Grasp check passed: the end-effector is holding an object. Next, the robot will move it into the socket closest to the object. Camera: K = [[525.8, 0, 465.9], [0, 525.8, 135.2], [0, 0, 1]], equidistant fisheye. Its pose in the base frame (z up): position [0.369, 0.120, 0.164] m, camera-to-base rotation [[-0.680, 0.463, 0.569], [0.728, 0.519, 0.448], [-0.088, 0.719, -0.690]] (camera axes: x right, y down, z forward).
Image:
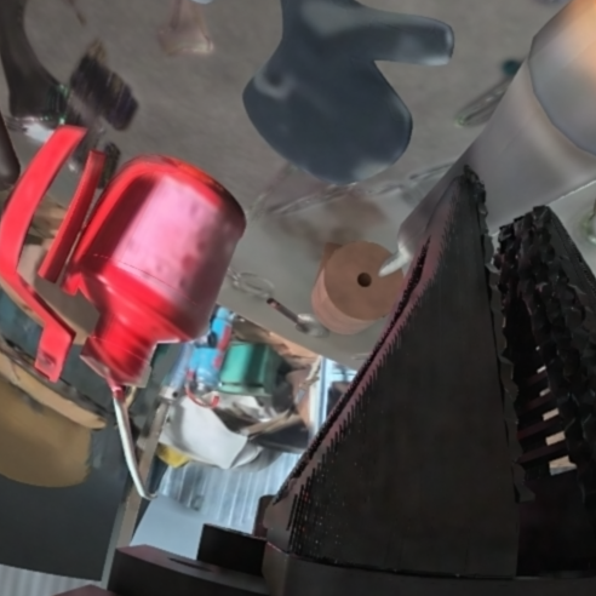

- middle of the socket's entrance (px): (364, 280)
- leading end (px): (380, 273)
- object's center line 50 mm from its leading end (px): (407, 252)
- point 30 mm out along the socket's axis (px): (377, 265)
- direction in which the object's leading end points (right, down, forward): [-0.35, 0.40, 0.85]
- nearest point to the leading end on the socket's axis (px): (372, 271)
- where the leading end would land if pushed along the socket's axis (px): (372, 282)

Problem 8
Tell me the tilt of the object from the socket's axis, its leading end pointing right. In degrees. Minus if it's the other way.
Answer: +0.9

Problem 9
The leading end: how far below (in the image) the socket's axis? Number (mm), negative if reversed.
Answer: +0.8

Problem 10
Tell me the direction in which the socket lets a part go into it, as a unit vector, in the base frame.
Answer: [0.92, 0.33, -0.20]

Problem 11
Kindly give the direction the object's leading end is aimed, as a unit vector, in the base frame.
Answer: [0.91, 0.33, -0.27]

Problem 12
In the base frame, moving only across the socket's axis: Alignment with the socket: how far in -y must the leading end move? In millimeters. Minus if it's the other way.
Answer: +3.7

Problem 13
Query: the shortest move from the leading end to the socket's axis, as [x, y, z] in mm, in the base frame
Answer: [1.3, -3.7, -0.1]

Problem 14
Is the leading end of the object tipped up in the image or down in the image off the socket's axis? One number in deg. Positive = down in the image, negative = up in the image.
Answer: -4.0

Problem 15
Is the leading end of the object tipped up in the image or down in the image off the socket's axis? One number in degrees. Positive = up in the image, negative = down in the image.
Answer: +4.0
